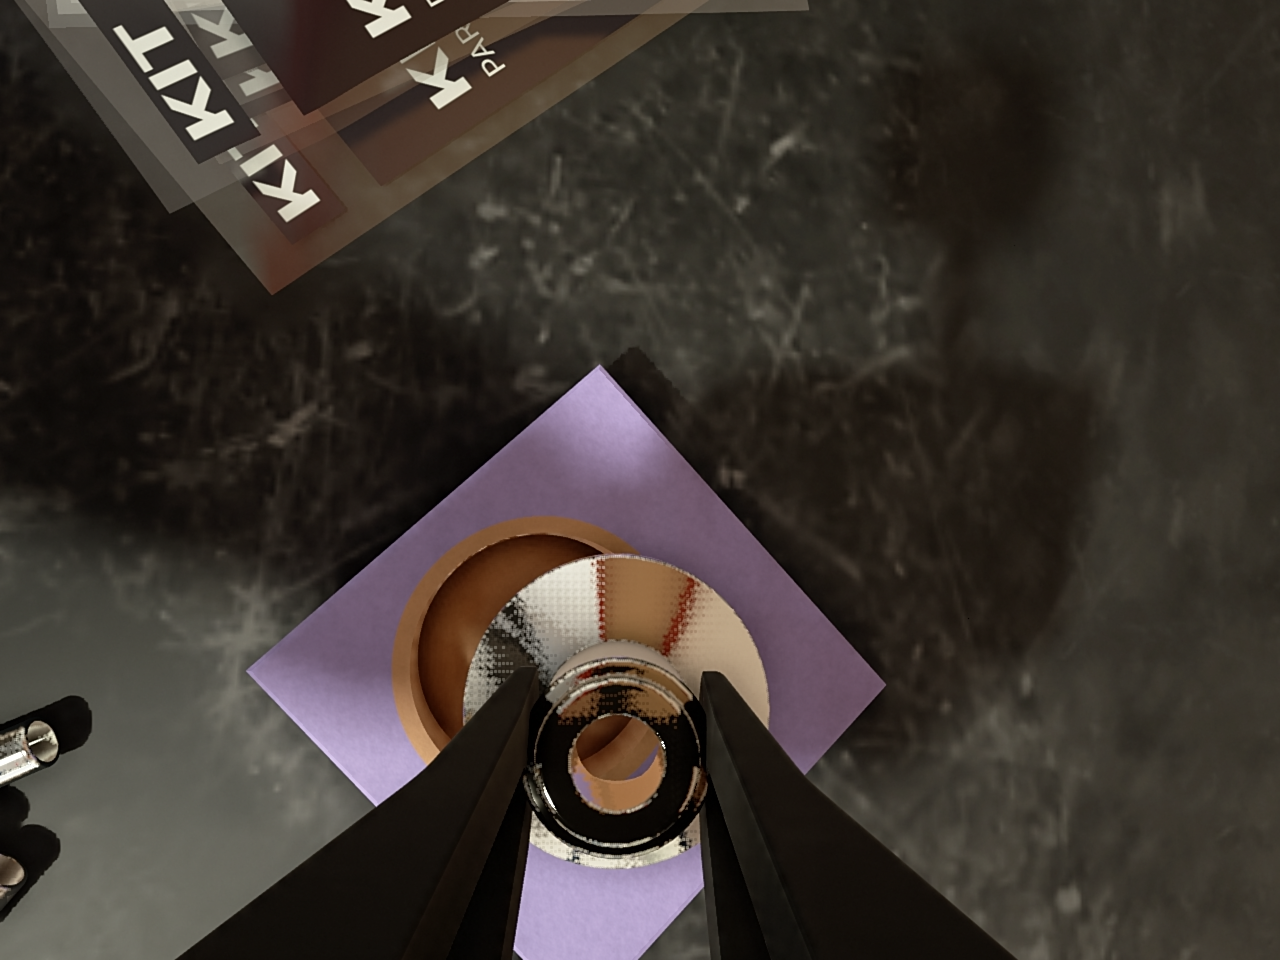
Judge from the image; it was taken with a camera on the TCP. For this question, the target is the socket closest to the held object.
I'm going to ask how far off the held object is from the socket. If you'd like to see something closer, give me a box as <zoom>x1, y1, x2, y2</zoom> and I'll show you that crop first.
<zoom>240, 380, 820, 960</zoom>
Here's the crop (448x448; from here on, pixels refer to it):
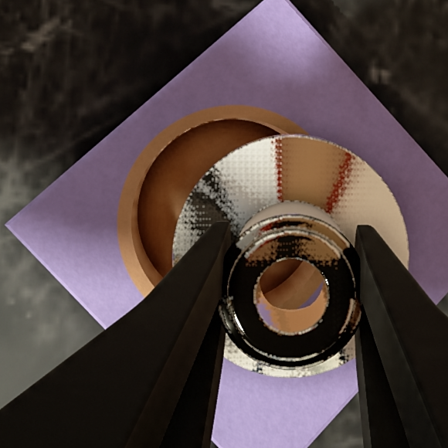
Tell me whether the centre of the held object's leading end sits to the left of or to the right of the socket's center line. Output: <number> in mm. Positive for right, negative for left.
13
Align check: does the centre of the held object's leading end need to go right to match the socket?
no
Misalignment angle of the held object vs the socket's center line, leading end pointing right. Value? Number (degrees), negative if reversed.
9.3
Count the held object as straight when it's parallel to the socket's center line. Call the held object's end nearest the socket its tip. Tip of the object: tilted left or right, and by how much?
Right by 9.3°
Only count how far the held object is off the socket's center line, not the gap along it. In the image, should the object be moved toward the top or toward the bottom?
Top
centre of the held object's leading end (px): [291, 247]
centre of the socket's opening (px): [234, 217]
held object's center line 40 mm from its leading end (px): [290, 291]
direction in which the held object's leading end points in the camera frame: [-0.03, 0.10, 0.99]
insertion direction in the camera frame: [-0.19, 0.09, 0.98]
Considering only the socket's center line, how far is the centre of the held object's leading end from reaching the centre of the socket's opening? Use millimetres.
Can't tell exactly from nearly end-on: probably 18 to 36 mm. A side view would help.
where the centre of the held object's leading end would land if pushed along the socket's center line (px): [277, 230]
